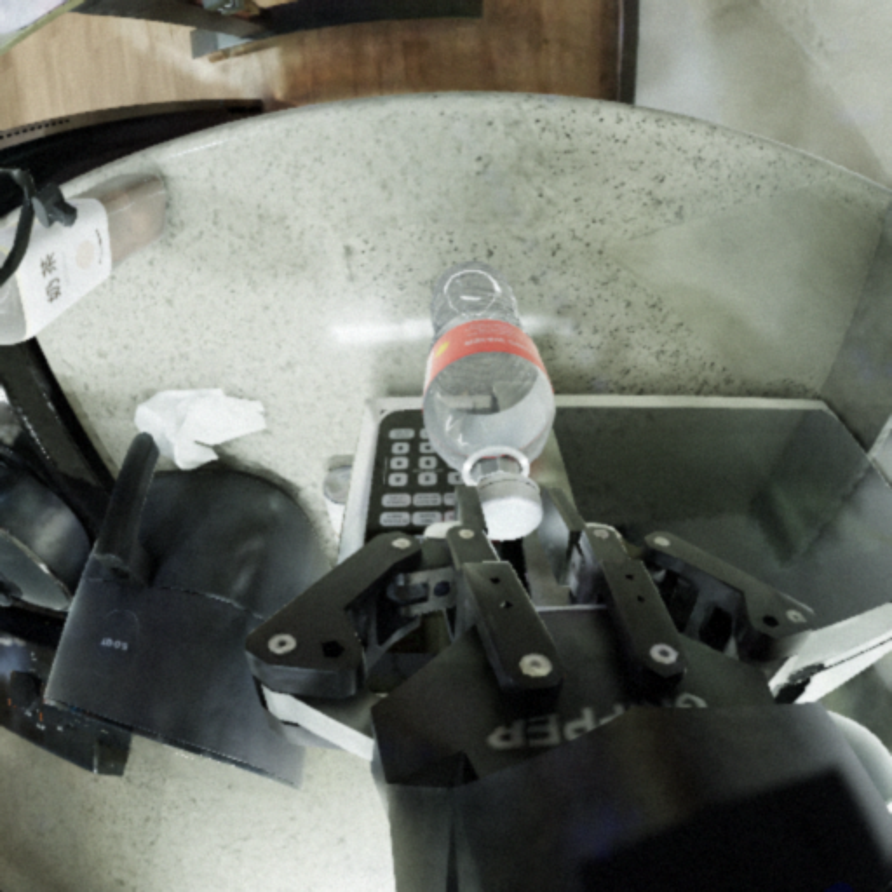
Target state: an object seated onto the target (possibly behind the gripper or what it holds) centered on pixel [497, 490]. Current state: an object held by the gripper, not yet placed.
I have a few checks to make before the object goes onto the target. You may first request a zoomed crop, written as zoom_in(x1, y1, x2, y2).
zoom_in(380, 410, 560, 590)
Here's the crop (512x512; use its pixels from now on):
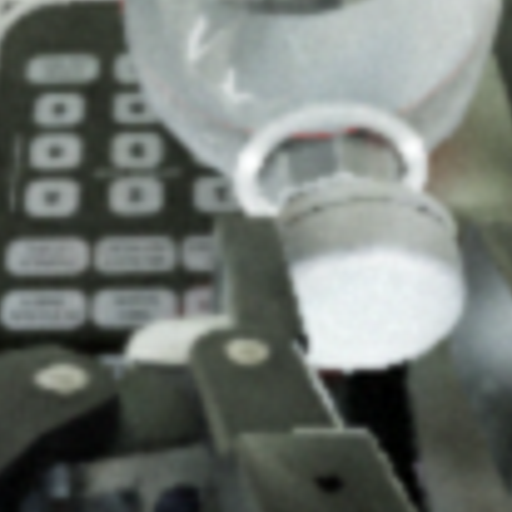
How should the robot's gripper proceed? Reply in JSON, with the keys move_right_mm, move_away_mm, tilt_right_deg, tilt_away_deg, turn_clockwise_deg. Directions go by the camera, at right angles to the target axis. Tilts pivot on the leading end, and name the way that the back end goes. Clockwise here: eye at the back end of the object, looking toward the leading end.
{"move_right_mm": -2.3, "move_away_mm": 2.9, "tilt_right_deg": 0, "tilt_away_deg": -1, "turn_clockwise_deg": 0}
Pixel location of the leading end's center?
[356, 248]
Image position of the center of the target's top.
[336, 229]
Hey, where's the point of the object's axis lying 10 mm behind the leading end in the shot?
[364, 304]
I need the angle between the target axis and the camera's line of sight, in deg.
48°
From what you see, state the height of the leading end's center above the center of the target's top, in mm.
6.6 mm
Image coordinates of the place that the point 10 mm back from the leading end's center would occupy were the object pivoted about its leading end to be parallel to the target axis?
[364, 304]
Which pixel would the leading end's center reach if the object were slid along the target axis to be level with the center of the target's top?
[351, 213]
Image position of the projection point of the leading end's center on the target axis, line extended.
[341, 263]
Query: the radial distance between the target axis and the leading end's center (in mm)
3.7 mm
